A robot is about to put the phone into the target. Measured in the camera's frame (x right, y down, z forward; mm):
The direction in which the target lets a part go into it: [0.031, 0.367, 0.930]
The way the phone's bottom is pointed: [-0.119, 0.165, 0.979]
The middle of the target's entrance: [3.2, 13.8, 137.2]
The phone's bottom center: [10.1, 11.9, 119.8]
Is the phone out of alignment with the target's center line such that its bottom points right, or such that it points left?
left

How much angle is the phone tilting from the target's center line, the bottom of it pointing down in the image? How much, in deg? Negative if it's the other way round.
-12

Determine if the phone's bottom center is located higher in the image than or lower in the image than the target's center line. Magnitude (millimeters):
lower, 4.7 mm

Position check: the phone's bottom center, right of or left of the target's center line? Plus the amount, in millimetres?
right, 7.4 mm
